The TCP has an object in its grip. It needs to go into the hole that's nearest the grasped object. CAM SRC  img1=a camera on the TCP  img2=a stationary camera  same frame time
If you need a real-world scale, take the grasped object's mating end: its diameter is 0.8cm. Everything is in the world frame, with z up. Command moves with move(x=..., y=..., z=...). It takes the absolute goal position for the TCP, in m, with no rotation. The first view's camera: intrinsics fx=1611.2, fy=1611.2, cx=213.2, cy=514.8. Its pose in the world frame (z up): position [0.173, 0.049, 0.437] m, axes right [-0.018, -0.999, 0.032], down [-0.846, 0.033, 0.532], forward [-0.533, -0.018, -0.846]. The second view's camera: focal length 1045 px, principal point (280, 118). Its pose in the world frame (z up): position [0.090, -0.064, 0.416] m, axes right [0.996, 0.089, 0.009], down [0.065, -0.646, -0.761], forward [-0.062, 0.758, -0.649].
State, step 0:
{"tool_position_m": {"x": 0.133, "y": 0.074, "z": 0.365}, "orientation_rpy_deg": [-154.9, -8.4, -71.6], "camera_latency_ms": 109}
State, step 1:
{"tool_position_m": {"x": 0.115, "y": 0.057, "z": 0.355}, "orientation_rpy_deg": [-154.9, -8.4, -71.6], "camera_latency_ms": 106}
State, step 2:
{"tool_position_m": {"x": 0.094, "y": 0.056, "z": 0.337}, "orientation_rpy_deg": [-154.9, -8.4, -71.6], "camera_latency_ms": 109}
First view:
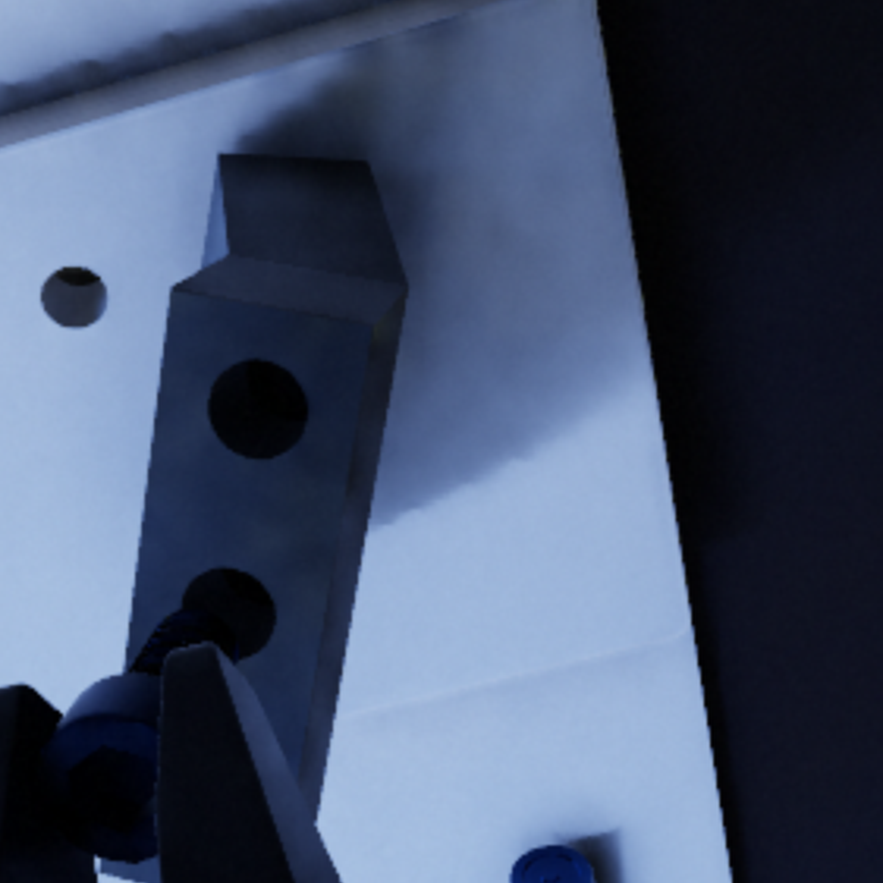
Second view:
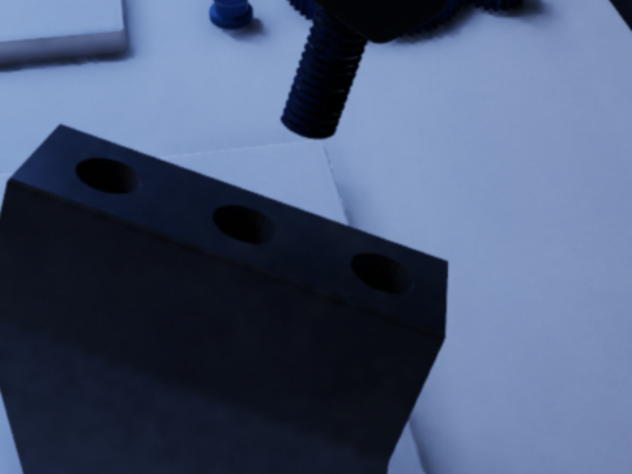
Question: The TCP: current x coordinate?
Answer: 0.094 m
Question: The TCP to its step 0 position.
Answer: move(x=0.133, y=0.074, z=0.365)
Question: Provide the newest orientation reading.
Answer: [-154.9, -8.4, -71.6]
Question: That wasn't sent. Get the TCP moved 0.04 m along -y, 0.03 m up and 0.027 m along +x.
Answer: move(x=0.121, y=0.016, z=0.367)
